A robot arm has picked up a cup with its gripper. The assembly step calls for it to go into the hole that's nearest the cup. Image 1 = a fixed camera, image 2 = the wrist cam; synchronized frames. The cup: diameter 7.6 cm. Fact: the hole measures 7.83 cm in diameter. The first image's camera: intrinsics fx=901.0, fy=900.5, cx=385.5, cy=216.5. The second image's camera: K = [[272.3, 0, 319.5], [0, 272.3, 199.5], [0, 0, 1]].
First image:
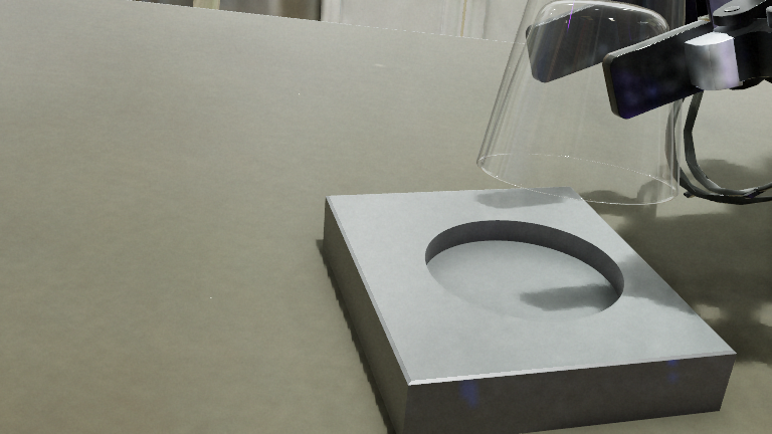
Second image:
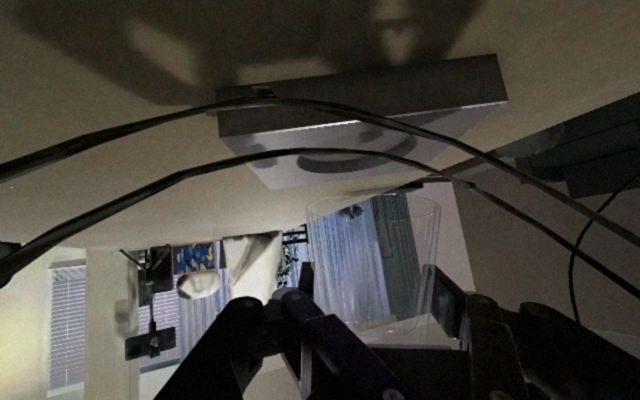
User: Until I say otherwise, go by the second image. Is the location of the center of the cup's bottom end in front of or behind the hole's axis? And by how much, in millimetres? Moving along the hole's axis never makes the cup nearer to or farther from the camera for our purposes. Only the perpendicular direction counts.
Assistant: 14.6 mm in front

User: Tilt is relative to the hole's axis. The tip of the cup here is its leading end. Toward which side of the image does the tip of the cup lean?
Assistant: Right

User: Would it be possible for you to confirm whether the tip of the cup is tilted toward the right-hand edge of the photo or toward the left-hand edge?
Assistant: It is tilted toward the right-hand edge.

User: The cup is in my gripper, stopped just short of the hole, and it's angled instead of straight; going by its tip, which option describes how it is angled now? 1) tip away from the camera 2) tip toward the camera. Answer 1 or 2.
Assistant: 1

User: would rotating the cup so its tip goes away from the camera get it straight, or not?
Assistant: no

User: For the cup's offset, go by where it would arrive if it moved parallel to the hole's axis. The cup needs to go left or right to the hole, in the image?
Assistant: Left

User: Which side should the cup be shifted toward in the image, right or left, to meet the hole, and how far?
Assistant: Left, 3.3 mm
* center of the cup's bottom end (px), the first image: [575, 176]
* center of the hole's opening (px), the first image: [523, 265]
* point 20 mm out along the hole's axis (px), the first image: [531, 220]
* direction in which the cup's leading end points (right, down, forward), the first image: [-0.11, 0.95, 0.28]
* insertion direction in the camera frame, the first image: [-0.08, 0.89, 0.45]
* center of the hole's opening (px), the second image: [355, 156]
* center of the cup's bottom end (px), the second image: [370, 210]
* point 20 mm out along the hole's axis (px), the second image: [360, 185]
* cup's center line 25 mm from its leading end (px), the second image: [370, 253]
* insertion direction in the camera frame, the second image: [-0.13, -0.98, 0.16]
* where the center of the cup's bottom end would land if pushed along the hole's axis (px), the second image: [359, 148]
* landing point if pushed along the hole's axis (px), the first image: [559, 264]
